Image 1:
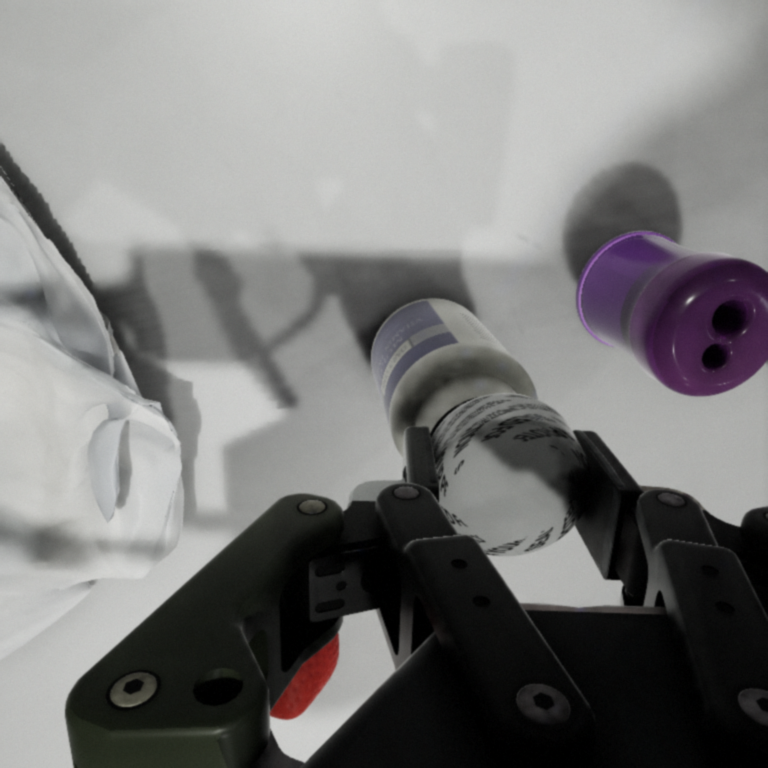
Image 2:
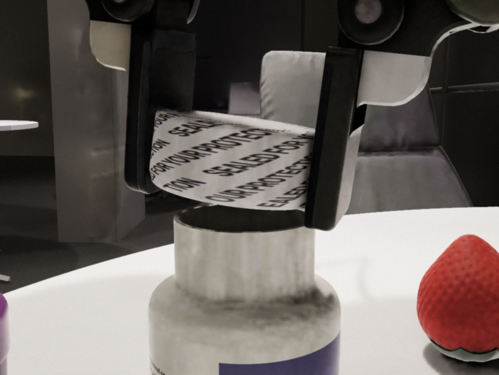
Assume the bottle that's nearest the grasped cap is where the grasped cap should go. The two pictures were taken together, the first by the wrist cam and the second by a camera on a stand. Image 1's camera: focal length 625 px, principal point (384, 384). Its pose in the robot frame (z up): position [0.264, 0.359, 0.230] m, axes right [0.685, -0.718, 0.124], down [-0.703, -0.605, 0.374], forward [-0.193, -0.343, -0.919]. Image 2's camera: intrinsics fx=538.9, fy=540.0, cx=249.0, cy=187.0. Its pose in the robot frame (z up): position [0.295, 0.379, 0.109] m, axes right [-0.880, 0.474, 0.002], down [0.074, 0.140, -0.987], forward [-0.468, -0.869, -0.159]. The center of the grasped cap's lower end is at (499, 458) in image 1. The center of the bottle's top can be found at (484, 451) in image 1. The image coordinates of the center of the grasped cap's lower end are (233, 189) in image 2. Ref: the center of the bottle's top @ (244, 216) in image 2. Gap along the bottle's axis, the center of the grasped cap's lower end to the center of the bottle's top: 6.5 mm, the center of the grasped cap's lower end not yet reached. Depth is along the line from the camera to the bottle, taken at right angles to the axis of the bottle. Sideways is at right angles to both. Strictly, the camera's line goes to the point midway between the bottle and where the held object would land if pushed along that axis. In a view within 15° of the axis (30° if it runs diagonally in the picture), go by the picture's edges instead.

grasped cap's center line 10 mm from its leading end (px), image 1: (505, 478)
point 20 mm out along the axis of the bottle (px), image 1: (506, 489)
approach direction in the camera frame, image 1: [-0.12, -0.37, 0.92]
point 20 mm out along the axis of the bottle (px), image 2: (244, 131)
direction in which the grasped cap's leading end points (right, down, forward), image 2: [-0.14, 0.97, 0.18]
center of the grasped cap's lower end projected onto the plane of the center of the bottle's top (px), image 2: (233, 216)
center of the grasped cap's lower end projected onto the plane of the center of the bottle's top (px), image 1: (492, 446)

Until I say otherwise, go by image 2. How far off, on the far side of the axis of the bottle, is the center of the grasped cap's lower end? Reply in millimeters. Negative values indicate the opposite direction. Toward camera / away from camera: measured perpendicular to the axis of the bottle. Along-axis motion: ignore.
-0.5

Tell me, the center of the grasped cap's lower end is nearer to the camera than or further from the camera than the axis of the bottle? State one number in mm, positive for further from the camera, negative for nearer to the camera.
-0.5

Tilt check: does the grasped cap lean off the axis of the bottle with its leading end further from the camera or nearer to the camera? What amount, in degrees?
further, 1°

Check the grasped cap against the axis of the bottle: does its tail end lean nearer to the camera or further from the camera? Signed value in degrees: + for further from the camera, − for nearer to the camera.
-1

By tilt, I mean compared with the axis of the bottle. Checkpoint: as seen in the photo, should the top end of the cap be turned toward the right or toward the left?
left
